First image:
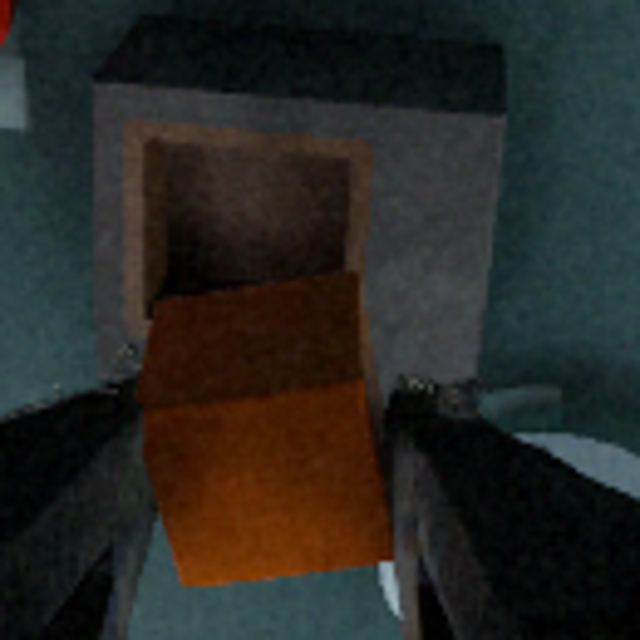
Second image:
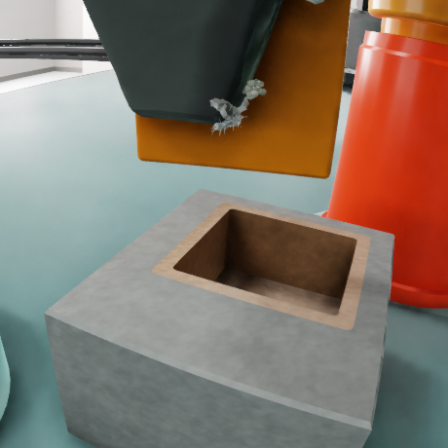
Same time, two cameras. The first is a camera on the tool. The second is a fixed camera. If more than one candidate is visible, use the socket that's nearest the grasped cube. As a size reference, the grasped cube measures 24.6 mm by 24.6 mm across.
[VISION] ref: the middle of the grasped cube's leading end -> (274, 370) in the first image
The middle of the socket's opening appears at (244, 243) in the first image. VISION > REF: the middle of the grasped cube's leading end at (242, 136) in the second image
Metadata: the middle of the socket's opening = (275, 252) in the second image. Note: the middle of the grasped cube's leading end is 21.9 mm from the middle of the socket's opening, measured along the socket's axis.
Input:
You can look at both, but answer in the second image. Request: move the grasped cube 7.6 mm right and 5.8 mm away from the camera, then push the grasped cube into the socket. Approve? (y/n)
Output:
No. Swing the grasped cube's rear end 6° away from the camera, pivoting on its leading end. Twist it 13° clockwise, as seen from its rear end. Then make that move, and push it straight in.
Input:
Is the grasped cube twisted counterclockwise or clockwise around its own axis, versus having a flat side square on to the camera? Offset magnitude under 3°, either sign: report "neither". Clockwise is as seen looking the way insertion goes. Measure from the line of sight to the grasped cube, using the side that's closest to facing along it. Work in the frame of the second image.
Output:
clockwise
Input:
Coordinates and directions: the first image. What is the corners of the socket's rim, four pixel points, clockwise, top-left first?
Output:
(144, 138), (352, 157), (340, 342), (144, 321)
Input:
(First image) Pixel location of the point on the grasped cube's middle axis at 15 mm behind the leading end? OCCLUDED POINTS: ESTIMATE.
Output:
(270, 440)
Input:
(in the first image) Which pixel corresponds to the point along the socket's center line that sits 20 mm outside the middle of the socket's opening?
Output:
(217, 314)
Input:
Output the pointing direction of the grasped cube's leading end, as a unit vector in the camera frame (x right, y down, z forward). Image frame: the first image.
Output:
[0.00, -0.35, 0.94]
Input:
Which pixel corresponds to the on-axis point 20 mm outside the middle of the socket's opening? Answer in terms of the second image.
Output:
(291, 144)
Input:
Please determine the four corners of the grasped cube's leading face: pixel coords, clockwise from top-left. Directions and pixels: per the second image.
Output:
(181, 106), (321, 119), (330, 182), (136, 162)
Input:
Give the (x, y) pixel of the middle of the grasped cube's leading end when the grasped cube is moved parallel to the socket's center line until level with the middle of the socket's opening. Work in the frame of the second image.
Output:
(229, 263)
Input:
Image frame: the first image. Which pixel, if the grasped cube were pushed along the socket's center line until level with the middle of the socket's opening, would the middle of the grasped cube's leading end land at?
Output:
(297, 287)
